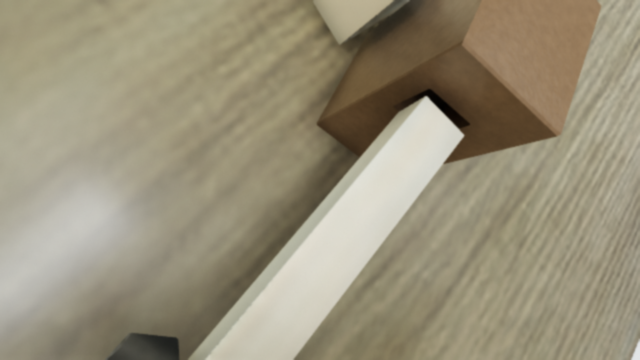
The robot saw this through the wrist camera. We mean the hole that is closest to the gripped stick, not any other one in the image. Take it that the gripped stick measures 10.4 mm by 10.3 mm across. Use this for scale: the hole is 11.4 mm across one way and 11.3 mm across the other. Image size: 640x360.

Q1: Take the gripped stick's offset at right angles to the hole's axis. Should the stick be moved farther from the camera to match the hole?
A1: Yes
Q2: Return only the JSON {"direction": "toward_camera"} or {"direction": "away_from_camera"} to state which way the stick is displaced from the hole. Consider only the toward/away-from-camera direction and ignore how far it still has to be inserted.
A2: {"direction": "toward_camera"}
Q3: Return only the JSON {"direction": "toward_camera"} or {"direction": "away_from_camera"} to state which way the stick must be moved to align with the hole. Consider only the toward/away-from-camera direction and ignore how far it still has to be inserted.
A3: {"direction": "away_from_camera"}
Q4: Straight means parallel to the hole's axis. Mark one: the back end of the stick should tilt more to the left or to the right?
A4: right
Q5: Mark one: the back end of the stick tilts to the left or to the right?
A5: left
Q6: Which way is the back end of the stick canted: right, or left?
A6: It's canted left.
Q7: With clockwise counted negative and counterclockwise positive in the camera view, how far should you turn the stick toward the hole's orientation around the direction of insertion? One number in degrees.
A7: -7°
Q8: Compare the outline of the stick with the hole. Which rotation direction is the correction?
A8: Clockwise
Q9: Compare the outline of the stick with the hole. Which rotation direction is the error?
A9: Counterclockwise
